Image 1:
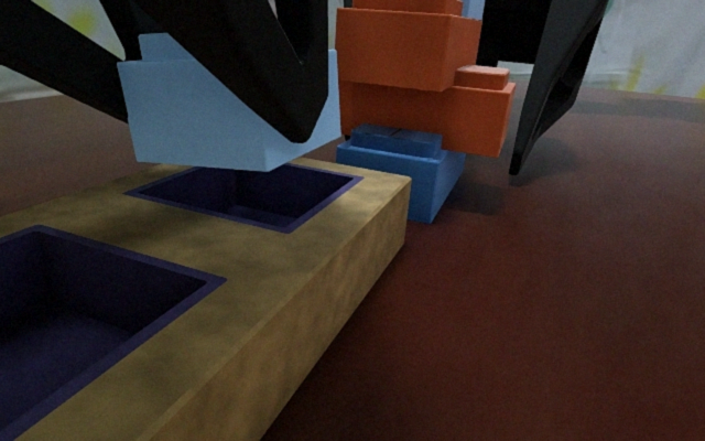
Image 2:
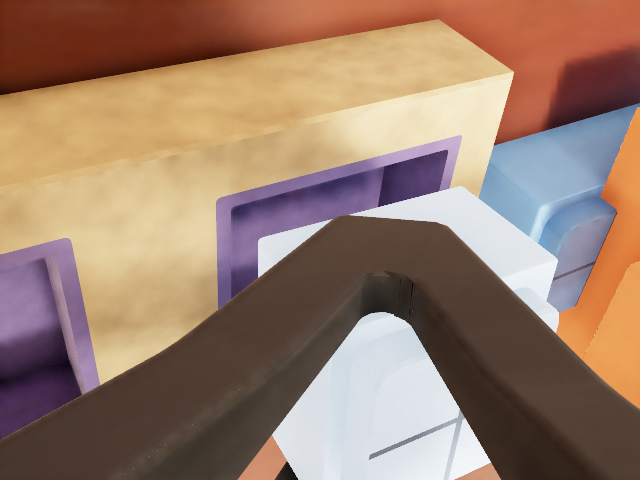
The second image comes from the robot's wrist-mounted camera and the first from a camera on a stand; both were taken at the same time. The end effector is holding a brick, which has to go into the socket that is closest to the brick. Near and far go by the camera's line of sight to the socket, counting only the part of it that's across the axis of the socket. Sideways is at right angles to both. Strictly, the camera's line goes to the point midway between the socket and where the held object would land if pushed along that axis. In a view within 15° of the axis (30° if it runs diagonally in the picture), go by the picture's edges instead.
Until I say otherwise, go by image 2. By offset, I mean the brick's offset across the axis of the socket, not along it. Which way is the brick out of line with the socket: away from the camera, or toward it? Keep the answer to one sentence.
It is out of line toward the camera.
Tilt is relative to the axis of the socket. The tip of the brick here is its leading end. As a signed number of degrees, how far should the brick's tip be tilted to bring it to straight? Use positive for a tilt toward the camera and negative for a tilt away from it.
+6°
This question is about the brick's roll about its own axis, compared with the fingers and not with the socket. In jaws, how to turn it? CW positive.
-2°
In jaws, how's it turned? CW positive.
+2°
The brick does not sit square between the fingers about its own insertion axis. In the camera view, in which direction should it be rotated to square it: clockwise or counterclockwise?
Counterclockwise
